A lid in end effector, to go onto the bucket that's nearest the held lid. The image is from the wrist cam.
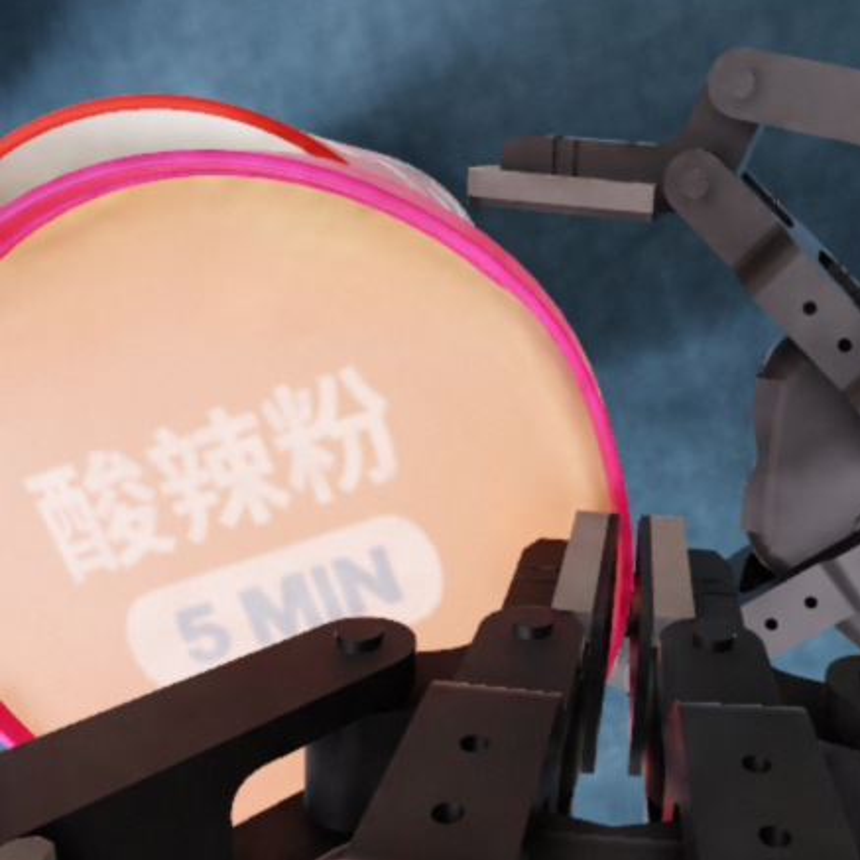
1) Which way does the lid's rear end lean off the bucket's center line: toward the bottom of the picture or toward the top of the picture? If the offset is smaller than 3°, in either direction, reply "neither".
neither
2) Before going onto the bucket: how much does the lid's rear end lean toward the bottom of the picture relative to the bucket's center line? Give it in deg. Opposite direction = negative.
-1.5
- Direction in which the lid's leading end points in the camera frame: [0.01, -0.24, 0.97]
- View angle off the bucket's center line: 29.4°
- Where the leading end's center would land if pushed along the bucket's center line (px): (320, 473)
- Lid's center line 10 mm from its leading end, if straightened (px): (257, 541)
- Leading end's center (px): (279, 517)
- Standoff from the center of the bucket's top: 22.2 mm
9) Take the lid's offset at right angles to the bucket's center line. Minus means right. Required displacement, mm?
25.5 mm
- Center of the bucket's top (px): (179, 403)
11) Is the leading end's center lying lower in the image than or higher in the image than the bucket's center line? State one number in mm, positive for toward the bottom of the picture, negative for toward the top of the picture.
13.6
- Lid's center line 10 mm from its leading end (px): (258, 540)
